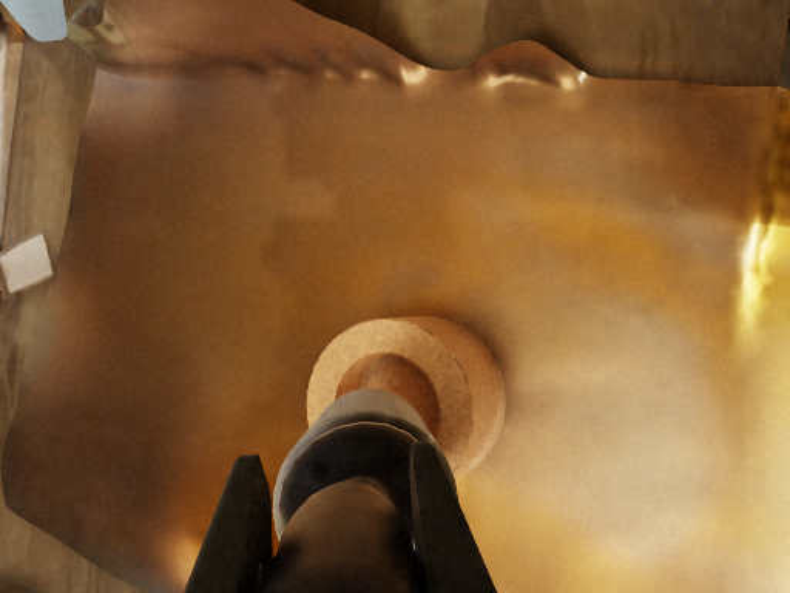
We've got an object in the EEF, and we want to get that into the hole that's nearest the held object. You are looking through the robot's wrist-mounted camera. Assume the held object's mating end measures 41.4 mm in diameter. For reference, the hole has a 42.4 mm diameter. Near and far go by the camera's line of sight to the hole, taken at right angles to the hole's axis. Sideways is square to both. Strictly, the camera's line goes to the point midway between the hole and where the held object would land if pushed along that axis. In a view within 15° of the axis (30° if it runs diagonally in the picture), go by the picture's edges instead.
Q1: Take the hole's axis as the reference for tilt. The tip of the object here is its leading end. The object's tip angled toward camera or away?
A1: away
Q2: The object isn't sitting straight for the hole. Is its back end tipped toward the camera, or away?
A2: Toward
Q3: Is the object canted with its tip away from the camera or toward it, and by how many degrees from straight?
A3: Tip away from the camera, 26°
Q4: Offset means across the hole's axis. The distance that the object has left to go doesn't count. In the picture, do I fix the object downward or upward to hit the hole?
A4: Fix it upward in the picture.
